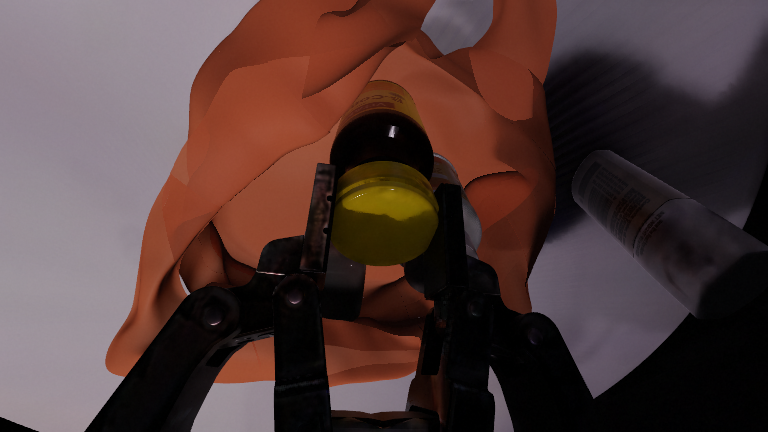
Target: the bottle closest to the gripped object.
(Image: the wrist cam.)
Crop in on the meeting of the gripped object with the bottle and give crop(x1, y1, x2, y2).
crop(320, 130, 470, 280)
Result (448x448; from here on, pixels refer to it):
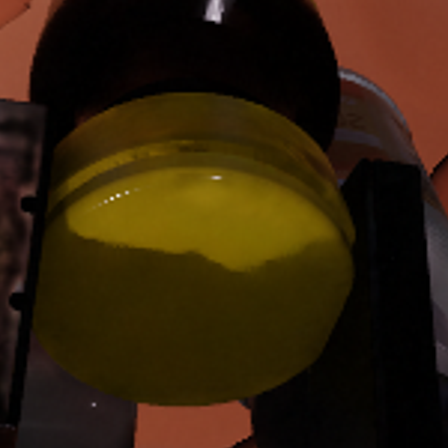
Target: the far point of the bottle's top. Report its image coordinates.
(190, 282)
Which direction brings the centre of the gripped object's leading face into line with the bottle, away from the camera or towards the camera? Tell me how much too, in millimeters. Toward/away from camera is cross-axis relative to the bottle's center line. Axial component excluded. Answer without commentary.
0.3 mm towards
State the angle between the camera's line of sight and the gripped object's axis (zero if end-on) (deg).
40
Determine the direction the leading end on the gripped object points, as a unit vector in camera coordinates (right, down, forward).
[-0.05, -0.67, 0.74]
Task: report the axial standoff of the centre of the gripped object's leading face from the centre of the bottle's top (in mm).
9.9
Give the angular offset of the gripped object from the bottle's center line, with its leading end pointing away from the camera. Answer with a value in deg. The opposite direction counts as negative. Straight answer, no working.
-9
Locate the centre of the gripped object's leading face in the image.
(185, 226)
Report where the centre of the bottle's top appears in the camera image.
(187, 186)
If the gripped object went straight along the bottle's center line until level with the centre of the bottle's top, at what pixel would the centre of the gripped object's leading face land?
(184, 188)
